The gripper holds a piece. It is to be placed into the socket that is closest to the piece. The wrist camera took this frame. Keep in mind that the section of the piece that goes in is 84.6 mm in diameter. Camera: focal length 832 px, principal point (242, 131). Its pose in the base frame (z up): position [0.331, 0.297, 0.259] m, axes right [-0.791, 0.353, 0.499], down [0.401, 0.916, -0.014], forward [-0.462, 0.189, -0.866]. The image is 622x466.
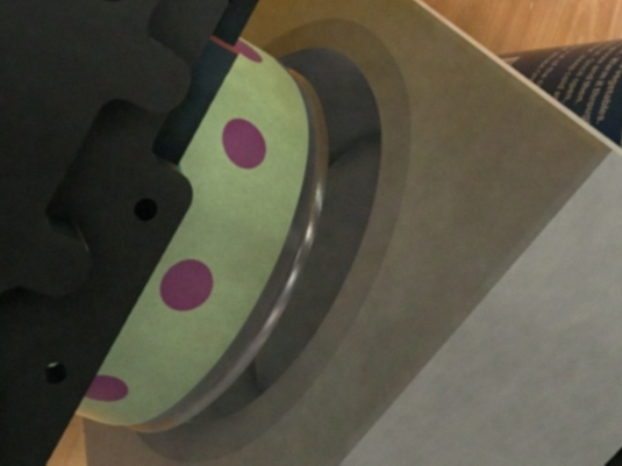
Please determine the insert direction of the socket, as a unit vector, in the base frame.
[-0.66, 0.75, 0.00]
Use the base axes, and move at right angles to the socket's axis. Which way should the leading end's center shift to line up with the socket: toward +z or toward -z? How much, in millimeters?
+z, 4.4 mm
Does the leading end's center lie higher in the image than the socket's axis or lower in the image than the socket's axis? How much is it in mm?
Lower, 6.5 mm
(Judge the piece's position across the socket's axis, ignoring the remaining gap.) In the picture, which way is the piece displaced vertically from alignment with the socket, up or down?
Down
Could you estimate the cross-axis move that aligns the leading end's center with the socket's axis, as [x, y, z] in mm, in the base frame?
[-4.5, -4.0, 4.4]
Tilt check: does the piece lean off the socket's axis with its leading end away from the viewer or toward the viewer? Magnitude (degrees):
0 deg
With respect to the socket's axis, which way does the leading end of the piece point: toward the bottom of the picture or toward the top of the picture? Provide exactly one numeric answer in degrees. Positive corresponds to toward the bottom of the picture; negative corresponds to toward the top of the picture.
1
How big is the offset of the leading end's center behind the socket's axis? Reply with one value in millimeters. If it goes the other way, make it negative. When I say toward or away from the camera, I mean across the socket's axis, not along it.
3.7
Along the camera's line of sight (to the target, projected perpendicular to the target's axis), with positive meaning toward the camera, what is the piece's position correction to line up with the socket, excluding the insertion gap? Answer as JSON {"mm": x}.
{"mm": 3.7}
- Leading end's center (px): (201, 237)
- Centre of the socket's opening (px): (239, 222)
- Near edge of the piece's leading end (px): (299, 286)
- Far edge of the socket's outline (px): (166, 191)
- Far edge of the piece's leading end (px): (137, 205)
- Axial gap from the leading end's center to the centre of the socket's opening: 5.0 mm
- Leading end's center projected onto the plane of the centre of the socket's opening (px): (220, 246)
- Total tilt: 1 deg
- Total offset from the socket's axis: 7.5 mm
